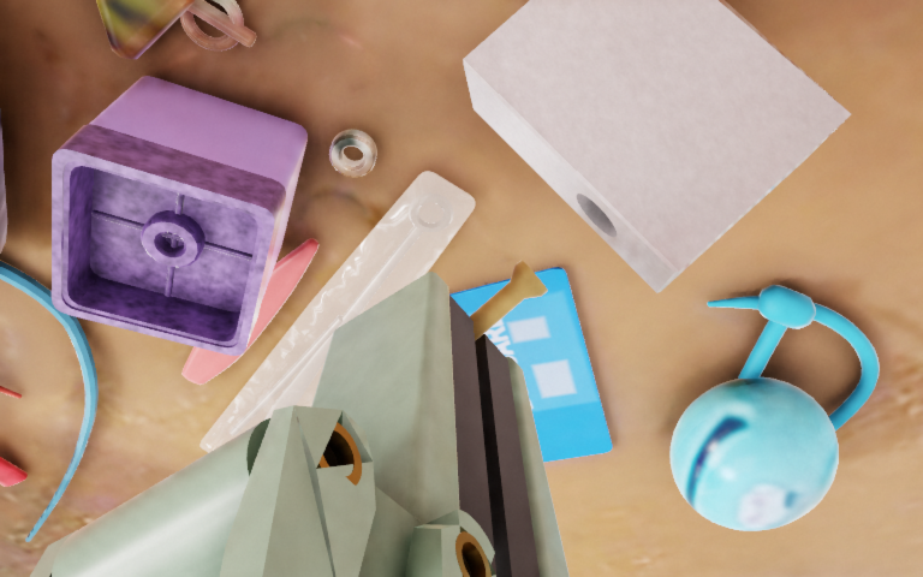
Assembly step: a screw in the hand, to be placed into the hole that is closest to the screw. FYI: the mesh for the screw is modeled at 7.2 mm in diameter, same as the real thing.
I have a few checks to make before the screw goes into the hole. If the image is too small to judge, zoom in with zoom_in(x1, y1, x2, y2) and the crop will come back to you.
zoom_in(450, 90, 690, 330)
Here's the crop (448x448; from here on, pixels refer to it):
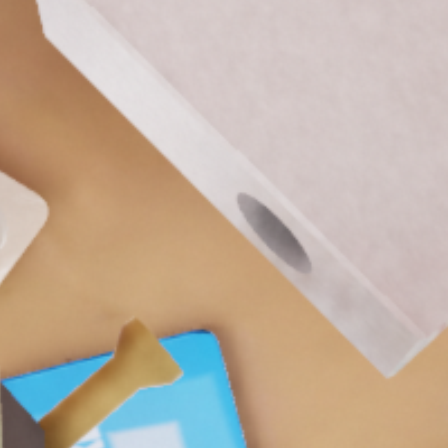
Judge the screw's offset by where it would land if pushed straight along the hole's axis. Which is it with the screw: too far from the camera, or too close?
Too far from the camera, 3.7 mm.
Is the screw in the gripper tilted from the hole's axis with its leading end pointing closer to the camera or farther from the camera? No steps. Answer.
Closer
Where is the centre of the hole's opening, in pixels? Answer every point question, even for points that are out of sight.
(273, 233)
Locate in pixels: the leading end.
(158, 345)
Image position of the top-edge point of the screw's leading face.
(133, 316)
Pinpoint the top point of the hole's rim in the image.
(237, 194)
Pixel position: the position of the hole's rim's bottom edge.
(310, 273)
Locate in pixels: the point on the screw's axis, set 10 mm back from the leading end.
(78, 414)
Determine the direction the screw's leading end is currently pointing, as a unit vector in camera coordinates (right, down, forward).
[0.76, -0.65, -0.02]
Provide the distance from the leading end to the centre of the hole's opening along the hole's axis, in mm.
14.3
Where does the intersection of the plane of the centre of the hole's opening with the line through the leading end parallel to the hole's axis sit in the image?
(270, 244)
